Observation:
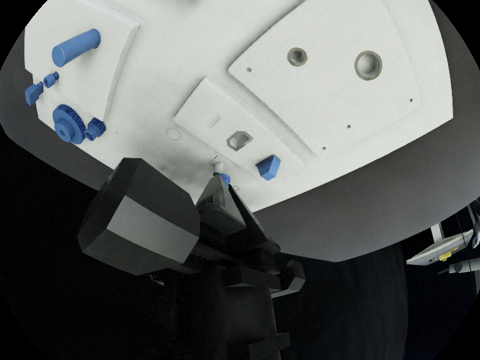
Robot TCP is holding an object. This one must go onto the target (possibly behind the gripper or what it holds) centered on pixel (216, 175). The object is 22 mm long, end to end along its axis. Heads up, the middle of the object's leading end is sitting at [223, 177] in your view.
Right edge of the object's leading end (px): [230, 179]
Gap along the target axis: 0.31 cm
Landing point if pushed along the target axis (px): [224, 175]
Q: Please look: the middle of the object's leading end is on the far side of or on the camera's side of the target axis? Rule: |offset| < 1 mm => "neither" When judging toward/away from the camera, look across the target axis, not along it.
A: Camera's side
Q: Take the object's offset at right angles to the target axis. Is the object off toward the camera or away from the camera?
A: toward the camera
